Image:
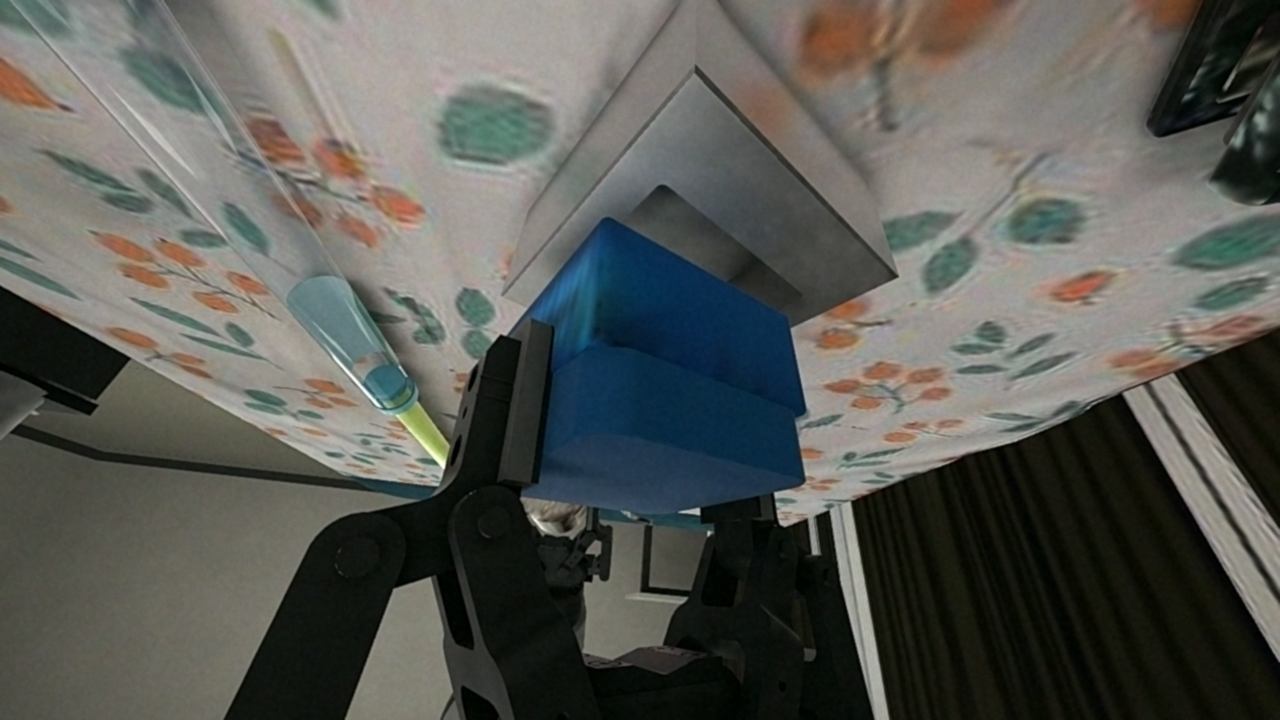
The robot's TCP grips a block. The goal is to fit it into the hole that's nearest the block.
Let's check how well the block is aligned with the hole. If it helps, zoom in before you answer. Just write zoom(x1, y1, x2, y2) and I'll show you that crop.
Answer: zoom(230, 0, 930, 700)
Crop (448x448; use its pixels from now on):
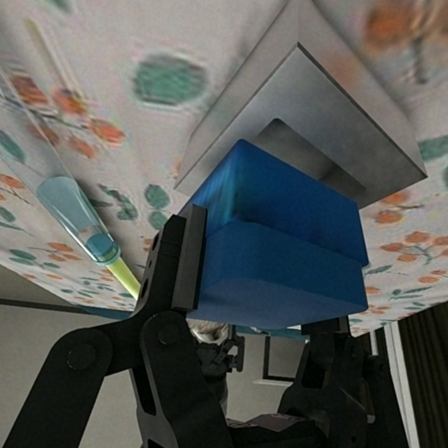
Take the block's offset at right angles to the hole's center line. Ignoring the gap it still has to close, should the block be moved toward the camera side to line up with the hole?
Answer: No
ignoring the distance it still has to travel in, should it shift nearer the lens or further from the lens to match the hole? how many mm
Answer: further from the lens, 10.2 mm
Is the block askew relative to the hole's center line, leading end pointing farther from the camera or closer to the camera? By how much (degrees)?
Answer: closer, 1.8°
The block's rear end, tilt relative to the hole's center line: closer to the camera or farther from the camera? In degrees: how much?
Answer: farther, 1.8°
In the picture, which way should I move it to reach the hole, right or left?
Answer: right
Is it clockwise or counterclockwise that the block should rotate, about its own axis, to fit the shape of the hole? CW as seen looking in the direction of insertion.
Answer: clockwise
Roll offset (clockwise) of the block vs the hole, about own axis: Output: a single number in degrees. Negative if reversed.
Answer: -2.9
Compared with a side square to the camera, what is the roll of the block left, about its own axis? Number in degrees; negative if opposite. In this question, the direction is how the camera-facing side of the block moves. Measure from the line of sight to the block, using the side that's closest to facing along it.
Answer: -35.4
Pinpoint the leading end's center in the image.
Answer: (262, 208)
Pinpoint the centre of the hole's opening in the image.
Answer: (282, 189)
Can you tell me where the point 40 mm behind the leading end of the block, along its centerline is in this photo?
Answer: (260, 289)
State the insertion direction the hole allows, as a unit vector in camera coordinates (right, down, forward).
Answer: [0.08, -0.85, 0.52]
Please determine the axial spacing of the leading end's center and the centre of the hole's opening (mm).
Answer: 21.3 mm
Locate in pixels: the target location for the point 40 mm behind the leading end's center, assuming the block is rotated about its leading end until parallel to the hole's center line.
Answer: (254, 288)
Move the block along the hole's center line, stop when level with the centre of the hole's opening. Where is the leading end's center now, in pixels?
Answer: (265, 175)
